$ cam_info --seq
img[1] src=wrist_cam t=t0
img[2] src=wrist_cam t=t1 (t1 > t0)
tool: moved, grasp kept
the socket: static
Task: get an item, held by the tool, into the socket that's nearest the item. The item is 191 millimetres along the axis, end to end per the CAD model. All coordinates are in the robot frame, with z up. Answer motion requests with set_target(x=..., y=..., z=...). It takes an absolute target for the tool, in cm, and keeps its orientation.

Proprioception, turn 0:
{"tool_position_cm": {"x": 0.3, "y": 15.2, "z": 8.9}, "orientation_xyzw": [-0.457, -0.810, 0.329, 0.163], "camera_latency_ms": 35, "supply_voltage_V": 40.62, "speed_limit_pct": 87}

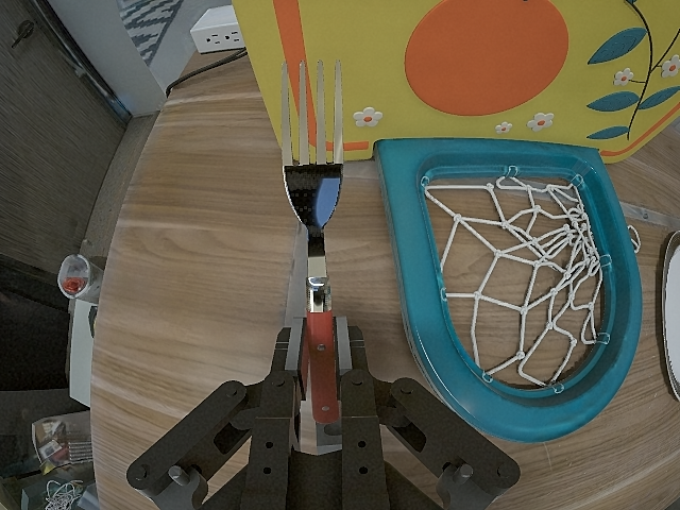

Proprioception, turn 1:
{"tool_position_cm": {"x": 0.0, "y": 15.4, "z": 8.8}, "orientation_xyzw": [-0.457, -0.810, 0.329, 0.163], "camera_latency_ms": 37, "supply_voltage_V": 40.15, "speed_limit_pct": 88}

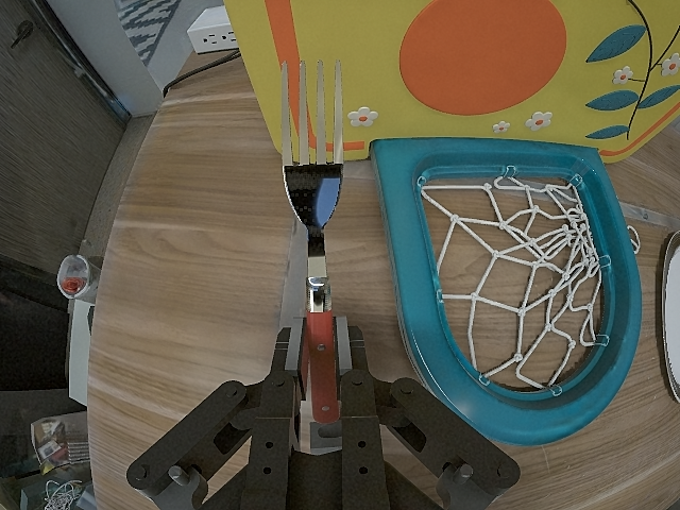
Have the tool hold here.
set_target(x=0.0, y=15.4, z=8.8)

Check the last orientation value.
[-0.457, -0.810, 0.329, 0.163]
